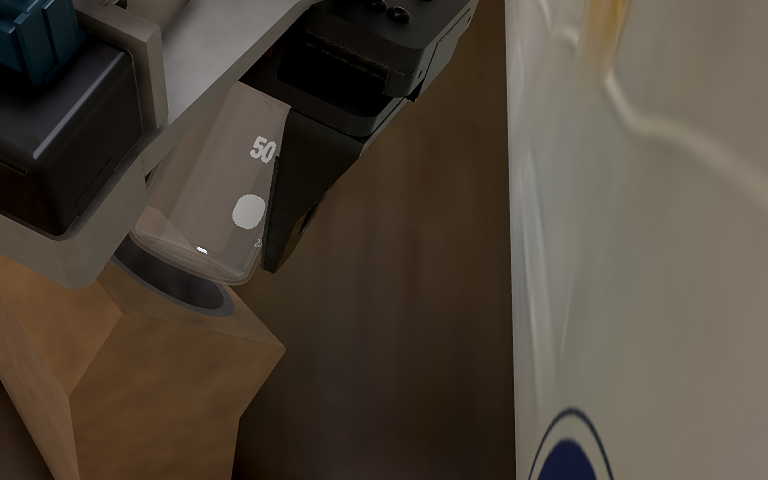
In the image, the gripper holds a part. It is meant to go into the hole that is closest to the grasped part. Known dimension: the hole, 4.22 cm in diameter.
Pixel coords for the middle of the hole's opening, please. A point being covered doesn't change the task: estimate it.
(166, 268)
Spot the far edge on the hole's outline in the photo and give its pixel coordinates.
(176, 253)
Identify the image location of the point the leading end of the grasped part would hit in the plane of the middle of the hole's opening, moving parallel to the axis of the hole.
(175, 276)
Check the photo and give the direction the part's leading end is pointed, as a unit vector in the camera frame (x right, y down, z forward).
[-0.43, 0.90, 0.05]
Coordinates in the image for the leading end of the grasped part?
(185, 261)
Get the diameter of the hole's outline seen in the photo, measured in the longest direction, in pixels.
136 px
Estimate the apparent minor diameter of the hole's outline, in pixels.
41 px
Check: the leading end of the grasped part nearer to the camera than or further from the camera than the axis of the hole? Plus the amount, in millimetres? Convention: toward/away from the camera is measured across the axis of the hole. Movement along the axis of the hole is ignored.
Nearer, 1.4 mm
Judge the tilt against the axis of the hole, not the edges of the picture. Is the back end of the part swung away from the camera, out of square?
Yes
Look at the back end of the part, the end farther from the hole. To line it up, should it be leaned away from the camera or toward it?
Toward it
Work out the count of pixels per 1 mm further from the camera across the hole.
1.0
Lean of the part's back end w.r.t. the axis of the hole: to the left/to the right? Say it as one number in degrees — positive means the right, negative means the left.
-8
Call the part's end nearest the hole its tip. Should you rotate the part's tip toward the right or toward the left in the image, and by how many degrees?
Toward the left, 8°
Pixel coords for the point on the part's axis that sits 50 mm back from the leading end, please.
(252, 115)
